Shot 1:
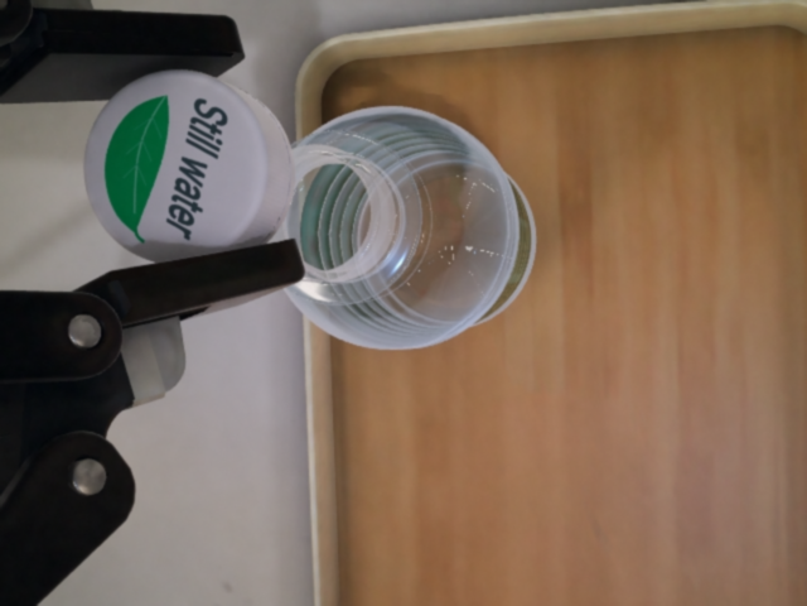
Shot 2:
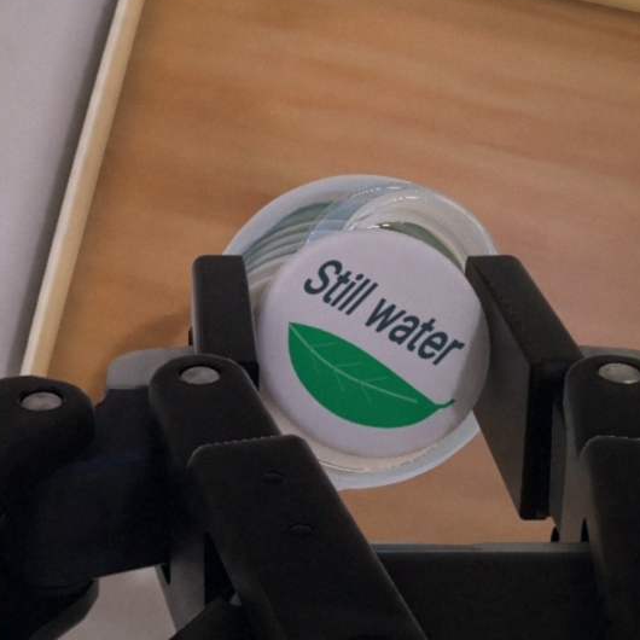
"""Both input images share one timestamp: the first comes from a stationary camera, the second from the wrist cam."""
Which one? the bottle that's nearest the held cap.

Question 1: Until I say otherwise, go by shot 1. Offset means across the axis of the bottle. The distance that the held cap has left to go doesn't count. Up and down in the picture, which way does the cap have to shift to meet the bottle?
Down
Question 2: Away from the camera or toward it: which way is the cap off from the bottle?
away
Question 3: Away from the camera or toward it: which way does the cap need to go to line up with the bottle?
toward
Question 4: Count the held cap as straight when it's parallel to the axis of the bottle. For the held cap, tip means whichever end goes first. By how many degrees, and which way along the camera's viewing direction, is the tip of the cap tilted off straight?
3° away from the camera
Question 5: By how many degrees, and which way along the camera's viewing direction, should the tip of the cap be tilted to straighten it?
3° toward the camera
